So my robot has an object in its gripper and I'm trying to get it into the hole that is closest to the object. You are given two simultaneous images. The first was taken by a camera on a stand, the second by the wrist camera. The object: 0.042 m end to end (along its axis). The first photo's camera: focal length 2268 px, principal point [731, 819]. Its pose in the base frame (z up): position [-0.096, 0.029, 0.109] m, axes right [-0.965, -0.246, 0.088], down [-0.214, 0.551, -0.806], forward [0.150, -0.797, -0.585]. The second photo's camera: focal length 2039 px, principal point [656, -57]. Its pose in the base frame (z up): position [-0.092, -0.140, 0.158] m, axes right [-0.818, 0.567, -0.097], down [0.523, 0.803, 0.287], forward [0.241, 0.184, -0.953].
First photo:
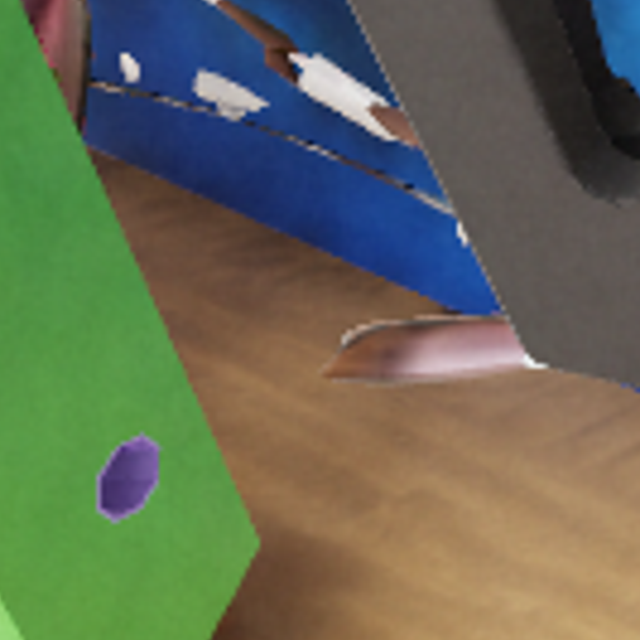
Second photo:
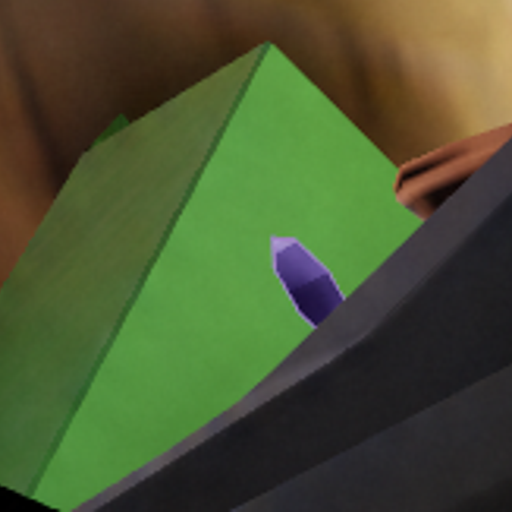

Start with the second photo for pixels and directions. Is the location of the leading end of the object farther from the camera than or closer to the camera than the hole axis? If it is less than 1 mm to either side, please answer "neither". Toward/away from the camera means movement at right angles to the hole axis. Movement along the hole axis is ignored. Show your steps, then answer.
The second photo: leading end at [413, 221], hole at [314, 292]
The first photo: leading end at [329, 354], hole at [129, 477]
Let g be the gap along the axis, d the offset away from the second photo's camera, and s the offset downward in the second photo
s ≈ -1.1 mm
In the second photo it looks 7.5 mm out along the axis: 0.75 g + 0.66 d = 7.5
In the first photo it looks -7.9 mm across the axis (down is positive): 0.99 d + 0.13 s = -7.9
Solving: g = 16.9 mm, d = -7.8 mm
Answer: closer
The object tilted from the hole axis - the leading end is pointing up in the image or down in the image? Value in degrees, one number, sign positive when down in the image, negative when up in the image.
-5
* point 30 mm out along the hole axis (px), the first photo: [508, 460]
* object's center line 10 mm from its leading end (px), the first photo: [454, 346]
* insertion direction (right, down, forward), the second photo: [-0.77, 0.43, 0.47]
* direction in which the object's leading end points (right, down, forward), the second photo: [-0.80, 0.35, 0.49]
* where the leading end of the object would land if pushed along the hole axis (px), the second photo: [238, 312]
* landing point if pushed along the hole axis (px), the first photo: [120, 367]
